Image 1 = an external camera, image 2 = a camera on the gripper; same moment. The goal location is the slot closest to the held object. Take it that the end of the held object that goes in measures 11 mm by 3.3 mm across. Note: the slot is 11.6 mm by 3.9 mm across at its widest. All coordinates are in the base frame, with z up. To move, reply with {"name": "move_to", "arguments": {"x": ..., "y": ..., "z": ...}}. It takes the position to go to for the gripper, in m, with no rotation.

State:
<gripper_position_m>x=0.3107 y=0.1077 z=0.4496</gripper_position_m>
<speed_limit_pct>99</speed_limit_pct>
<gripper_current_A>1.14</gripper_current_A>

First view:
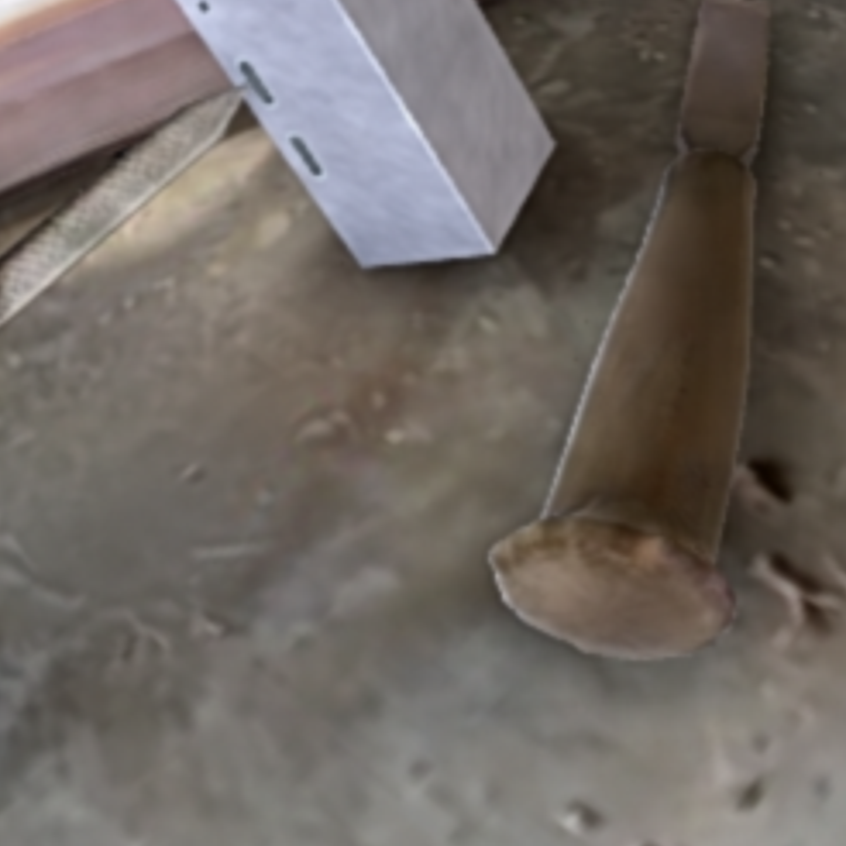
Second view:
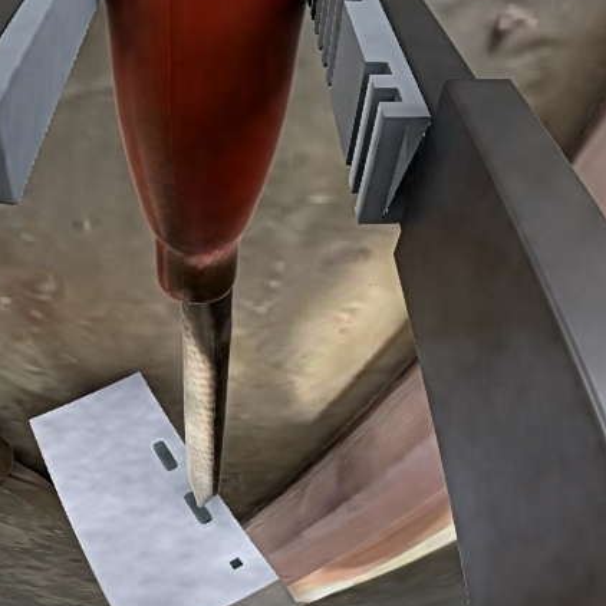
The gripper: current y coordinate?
0.1077
